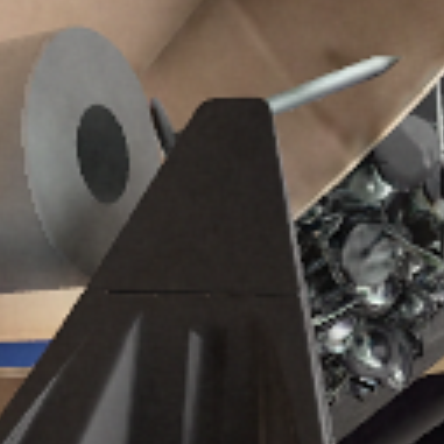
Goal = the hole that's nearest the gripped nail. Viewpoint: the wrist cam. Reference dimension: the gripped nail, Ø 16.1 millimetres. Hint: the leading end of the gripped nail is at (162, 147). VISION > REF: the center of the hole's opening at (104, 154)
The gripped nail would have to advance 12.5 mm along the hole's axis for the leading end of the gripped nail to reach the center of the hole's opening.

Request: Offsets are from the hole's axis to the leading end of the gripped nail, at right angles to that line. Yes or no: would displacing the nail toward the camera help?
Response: No
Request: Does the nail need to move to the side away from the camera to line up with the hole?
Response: Yes
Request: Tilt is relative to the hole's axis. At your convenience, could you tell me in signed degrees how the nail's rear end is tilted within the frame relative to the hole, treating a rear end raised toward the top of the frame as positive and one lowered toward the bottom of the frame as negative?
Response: +12.4°
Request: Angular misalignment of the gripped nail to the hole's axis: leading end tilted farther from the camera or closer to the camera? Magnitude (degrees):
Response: Closer, 18.1 deg
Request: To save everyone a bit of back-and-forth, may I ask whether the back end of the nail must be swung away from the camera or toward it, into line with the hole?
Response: Toward
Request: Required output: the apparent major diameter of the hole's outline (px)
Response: 101 px
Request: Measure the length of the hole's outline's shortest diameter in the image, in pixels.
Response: 51 px
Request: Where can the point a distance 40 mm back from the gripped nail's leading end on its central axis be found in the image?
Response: (400, 56)
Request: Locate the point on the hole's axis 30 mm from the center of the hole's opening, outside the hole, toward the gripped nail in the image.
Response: (273, 129)
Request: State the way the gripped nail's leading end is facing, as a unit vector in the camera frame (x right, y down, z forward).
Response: [-0.93, 0.35, 0.04]
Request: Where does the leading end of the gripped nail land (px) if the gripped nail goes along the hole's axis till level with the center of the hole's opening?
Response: (93, 157)
